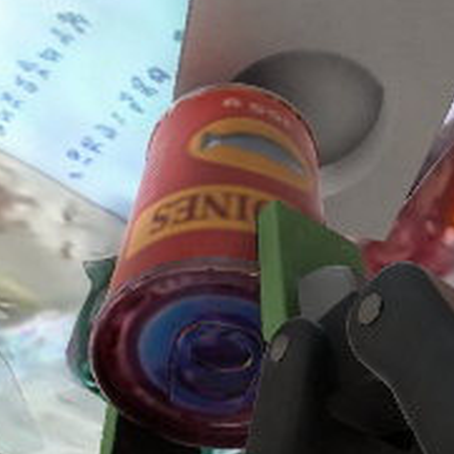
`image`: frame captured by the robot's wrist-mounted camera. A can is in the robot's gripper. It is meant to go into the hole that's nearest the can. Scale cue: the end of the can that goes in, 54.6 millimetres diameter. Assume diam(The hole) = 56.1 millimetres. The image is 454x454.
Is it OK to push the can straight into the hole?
No. Tilt the can's tail end 7 degrees further from the camera, pivoting on its leading end. Move the can 22 mm to the right and 8 mm nearer to the camera. Then guide it straight in.

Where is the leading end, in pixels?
(232, 163)

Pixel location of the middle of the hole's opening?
(300, 131)

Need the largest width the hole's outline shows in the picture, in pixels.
182 px

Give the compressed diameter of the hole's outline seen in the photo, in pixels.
150 px

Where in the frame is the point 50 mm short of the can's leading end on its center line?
(223, 261)

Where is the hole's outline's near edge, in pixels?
(299, 49)

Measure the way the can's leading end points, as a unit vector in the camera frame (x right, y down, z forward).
[0.06, -0.54, 0.84]

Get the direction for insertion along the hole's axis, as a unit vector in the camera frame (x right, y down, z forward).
[0.02, -0.64, 0.77]

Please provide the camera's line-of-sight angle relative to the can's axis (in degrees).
30 degrees

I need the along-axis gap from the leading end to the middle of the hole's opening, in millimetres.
4 mm

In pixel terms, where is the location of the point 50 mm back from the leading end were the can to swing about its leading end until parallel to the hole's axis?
(230, 279)

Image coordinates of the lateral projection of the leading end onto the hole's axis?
(301, 138)

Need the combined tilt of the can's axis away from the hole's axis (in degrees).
7 degrees
